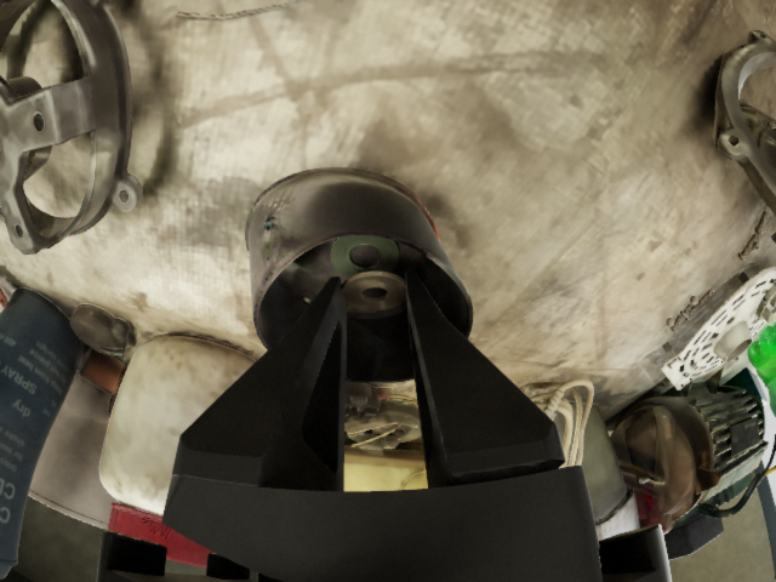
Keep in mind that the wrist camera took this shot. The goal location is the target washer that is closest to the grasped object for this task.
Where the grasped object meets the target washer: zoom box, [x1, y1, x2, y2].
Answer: [330, 200, 470, 340]
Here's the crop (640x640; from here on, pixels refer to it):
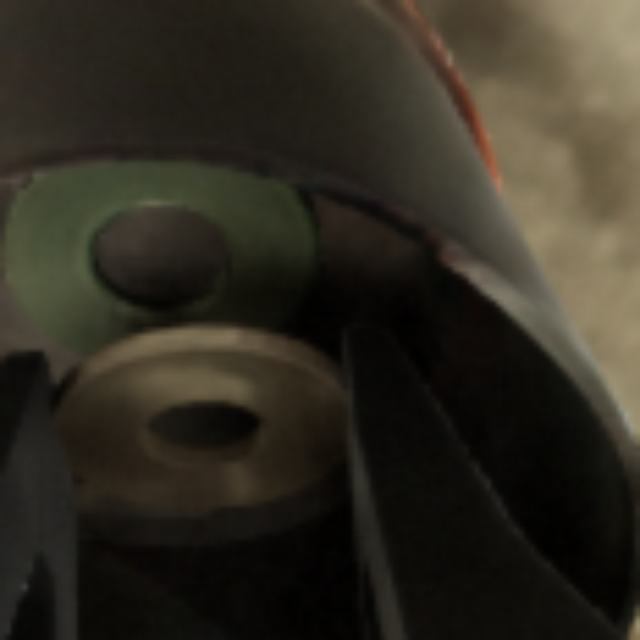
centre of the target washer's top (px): (162, 260)
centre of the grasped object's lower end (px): (204, 413)
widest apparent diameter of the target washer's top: 321 px
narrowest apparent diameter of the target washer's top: 244 px
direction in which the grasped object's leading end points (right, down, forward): [-0.04, -0.85, 0.53]
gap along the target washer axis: 14.9 mm
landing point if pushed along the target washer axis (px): (202, 282)
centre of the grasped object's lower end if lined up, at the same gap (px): (161, 391)
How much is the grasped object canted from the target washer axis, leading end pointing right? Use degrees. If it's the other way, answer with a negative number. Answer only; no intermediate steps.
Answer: -1
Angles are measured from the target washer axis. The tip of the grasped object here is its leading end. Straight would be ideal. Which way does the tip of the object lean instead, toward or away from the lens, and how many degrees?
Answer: Toward the lens, 11°
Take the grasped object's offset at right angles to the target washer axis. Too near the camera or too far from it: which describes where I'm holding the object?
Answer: Too far from it.
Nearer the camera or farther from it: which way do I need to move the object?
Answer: Nearer the camera.
